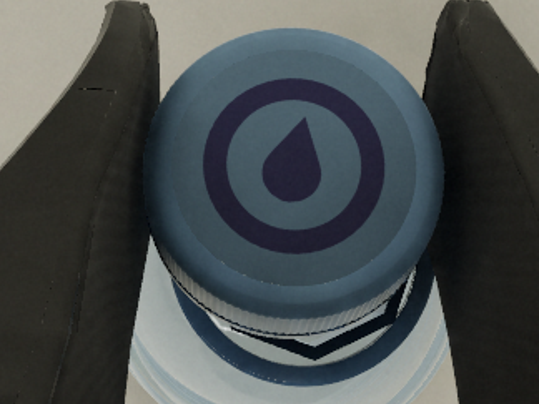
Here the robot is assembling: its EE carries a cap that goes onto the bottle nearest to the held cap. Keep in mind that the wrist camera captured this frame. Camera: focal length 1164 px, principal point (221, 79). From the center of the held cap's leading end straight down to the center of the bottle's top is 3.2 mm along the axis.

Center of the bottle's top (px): (307, 244)
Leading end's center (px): (287, 195)
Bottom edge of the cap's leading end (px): (290, 339)
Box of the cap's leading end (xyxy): [146, 63, 429, 339]
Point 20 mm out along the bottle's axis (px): (319, 234)
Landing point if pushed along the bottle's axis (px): (286, 198)
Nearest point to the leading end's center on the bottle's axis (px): (309, 242)
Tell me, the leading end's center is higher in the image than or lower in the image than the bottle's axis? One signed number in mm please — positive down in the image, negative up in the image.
-5.2
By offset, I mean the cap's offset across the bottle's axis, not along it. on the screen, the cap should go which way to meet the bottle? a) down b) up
a
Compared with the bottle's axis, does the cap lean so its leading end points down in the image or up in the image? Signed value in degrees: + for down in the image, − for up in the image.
8.9
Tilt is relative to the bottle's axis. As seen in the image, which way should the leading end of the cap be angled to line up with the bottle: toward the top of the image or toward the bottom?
top
